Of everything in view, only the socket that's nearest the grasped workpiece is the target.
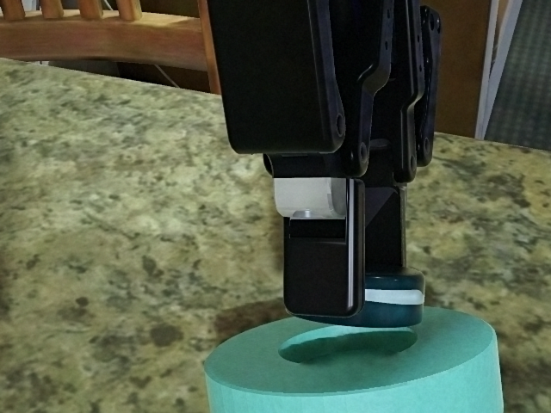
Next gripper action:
Swing the grasped workpiece's back end 11° left and 5° toward the camera, pivoting on its leading end. Shift the grasped workpiece 3 mm left and 1 mm away from the camera. Then slide it straight in.
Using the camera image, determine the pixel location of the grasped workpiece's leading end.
(353, 315)
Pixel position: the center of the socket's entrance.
(347, 342)
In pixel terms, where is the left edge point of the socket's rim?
(278, 350)
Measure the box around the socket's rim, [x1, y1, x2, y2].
[278, 322, 417, 365]
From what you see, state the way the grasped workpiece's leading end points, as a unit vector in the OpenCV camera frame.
[-0.06, 1.00, 0.03]
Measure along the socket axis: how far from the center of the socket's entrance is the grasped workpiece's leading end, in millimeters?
8 mm
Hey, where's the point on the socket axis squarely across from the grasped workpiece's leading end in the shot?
(344, 315)
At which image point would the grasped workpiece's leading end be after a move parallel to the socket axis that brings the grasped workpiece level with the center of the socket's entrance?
(356, 342)
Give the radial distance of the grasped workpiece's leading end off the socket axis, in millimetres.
3
